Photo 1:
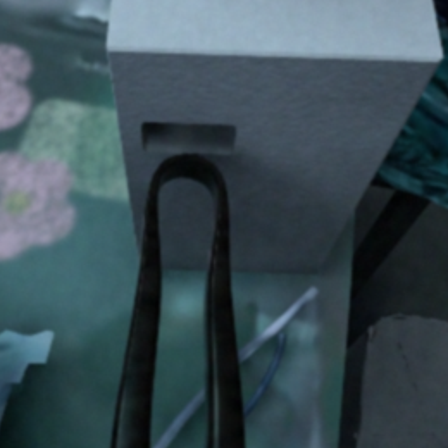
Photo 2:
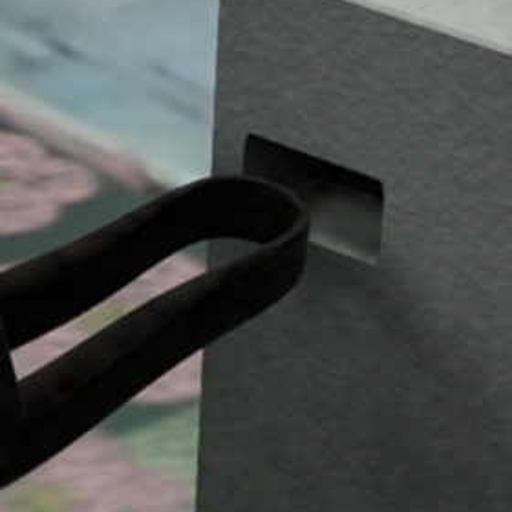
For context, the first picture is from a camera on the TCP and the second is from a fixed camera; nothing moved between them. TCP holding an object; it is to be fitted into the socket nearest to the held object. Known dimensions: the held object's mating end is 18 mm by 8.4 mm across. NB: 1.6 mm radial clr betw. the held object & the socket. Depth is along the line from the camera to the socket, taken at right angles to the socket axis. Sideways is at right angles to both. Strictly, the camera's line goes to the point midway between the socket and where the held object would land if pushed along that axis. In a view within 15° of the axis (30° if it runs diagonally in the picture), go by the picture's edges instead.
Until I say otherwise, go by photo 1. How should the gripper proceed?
Twist the object 6 degrees anticlockwise, as seen from its rear end. Then slide it straight in.
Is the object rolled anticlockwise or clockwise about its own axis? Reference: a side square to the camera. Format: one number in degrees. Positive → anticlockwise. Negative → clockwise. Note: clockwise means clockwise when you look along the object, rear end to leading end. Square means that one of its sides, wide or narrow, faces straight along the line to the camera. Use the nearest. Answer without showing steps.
-6
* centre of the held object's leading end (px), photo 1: (187, 162)
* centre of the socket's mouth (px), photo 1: (188, 138)
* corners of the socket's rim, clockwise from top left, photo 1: (140, 121), (237, 125), (232, 154), (143, 151)
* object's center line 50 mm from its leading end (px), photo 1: (180, 389)
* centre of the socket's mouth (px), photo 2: (311, 198)
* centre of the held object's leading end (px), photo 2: (280, 214)
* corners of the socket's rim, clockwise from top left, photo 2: (244, 130), (385, 181), (379, 267), (240, 215)
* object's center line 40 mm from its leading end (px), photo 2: (69, 333)
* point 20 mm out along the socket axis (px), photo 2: (212, 253)
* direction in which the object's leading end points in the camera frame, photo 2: [0.53, -0.34, 0.77]
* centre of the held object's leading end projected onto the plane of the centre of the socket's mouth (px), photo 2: (311, 197)
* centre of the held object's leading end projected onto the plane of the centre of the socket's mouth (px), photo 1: (188, 138)
